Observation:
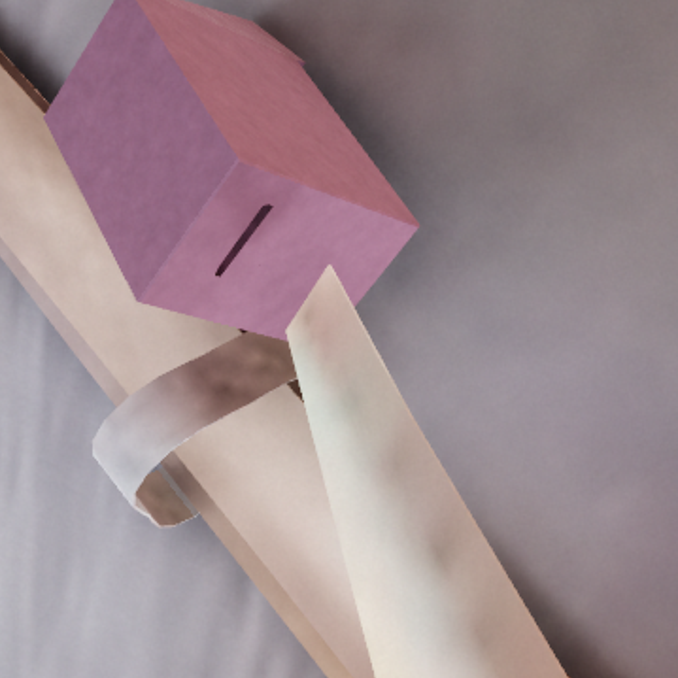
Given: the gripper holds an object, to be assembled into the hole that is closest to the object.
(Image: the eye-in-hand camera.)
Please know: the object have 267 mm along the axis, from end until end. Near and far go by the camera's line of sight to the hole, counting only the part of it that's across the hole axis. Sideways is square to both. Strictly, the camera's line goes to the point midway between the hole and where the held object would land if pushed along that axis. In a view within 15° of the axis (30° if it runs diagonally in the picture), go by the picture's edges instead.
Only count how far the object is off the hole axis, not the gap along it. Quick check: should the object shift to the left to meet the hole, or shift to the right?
It should shift to the left.

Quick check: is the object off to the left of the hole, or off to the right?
It's off to the right.

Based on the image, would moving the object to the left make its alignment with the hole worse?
No

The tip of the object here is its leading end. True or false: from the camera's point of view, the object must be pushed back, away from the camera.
False

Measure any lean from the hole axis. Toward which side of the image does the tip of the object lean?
Right

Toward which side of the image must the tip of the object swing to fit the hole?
Left

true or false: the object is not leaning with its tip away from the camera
false
